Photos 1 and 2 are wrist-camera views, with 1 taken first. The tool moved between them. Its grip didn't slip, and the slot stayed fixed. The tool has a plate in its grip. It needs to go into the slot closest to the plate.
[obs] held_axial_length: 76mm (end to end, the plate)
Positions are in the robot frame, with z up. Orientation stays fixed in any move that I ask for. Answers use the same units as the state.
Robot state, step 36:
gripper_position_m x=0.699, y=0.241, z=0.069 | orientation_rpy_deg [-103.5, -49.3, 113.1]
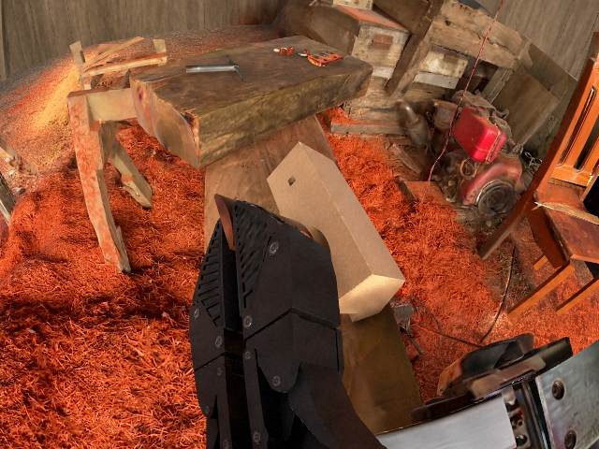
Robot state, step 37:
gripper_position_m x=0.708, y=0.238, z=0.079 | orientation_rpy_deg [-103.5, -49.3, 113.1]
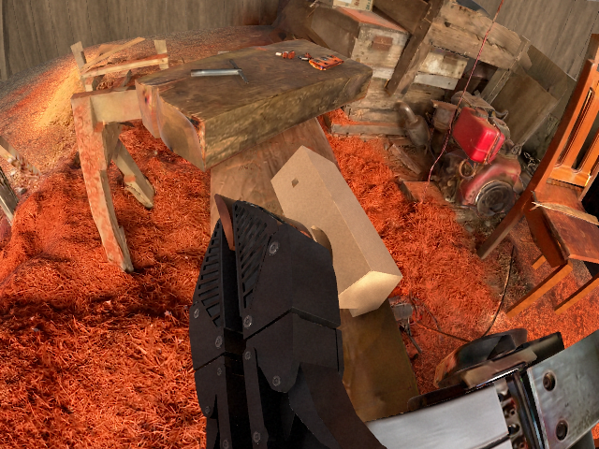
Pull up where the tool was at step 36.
x=0.699, y=0.241, z=0.069
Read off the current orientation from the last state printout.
[-103.5, -49.3, 113.1]
